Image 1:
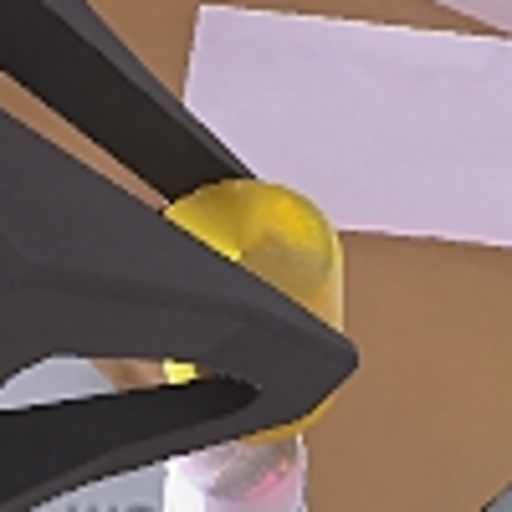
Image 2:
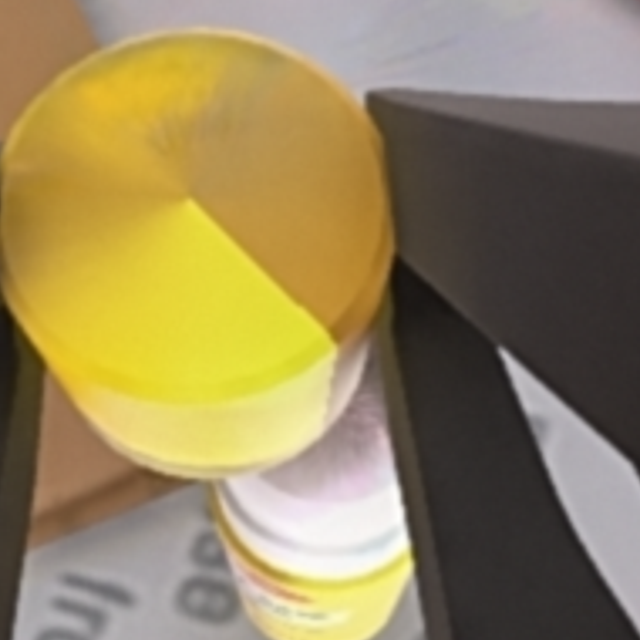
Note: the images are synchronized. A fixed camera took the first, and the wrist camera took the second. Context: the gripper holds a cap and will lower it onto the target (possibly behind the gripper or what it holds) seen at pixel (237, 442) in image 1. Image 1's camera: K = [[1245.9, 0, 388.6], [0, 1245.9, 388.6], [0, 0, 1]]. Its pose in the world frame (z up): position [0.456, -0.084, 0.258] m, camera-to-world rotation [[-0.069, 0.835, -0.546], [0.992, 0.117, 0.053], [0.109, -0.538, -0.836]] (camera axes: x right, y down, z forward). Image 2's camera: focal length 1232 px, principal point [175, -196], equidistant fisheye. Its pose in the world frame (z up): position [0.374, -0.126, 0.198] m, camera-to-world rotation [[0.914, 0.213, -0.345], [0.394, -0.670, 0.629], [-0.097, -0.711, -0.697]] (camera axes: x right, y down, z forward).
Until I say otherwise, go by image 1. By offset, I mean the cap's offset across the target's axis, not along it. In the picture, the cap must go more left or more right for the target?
More left
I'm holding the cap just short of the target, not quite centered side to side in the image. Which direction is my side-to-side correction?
Leftward.
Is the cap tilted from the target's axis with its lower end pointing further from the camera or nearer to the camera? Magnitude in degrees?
2.8 degrees further
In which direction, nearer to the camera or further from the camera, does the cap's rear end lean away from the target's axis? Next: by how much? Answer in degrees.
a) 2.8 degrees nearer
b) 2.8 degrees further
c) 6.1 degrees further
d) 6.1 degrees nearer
a
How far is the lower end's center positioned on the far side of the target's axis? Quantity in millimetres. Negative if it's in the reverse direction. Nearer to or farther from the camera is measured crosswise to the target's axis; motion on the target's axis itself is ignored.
10.7
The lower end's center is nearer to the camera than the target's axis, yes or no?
no
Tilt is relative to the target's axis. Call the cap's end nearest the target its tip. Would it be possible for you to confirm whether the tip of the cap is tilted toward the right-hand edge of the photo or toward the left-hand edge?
It is tilted toward the right-hand edge.
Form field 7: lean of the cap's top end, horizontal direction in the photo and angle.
Left, 4.4°
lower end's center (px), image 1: [254, 367]
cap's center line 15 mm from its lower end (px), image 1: [248, 312]
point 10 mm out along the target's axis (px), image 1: [237, 406]
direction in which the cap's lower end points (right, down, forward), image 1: [-0.03, 0.50, 0.87]
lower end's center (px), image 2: [211, 328]
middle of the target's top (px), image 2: [331, 396]
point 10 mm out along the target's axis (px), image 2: [332, 357]
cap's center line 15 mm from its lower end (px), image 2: [201, 271]
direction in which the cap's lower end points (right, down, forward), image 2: [0.07, 0.65, 0.76]
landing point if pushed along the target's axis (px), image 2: [214, 344]
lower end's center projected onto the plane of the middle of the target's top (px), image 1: [254, 381]
